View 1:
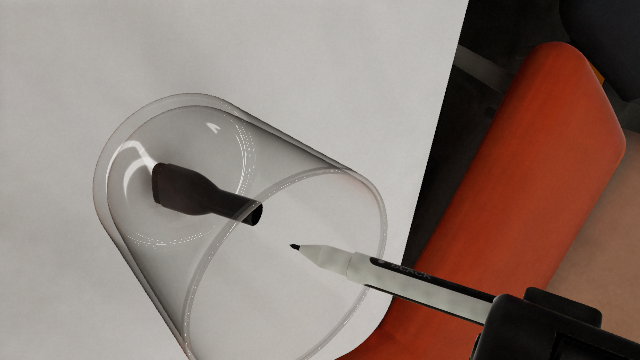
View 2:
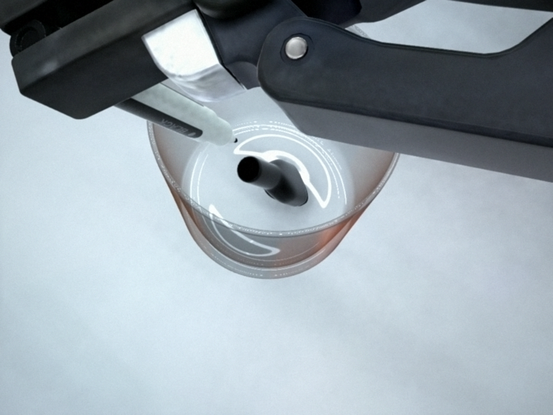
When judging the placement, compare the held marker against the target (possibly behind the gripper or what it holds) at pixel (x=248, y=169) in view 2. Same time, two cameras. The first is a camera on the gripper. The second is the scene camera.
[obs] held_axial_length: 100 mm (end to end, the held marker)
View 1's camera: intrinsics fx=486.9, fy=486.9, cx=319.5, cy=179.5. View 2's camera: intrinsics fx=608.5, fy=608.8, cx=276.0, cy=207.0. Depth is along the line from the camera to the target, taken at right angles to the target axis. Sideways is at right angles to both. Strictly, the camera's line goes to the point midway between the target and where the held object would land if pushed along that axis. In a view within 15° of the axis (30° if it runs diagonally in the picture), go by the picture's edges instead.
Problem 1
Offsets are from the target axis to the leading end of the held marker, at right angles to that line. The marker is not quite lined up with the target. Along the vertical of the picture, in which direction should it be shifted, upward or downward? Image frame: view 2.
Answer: Downward

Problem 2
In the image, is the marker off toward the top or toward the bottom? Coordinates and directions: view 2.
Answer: Top

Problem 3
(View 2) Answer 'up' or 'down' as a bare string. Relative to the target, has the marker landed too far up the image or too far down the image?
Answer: up

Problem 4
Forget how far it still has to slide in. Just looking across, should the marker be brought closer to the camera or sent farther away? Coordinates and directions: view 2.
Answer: farther away

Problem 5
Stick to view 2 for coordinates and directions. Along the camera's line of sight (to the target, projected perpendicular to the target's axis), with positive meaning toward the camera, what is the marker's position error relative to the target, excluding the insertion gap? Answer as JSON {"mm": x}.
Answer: {"mm": 1.5}

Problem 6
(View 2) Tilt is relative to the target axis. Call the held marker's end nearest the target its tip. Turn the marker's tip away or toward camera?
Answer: toward
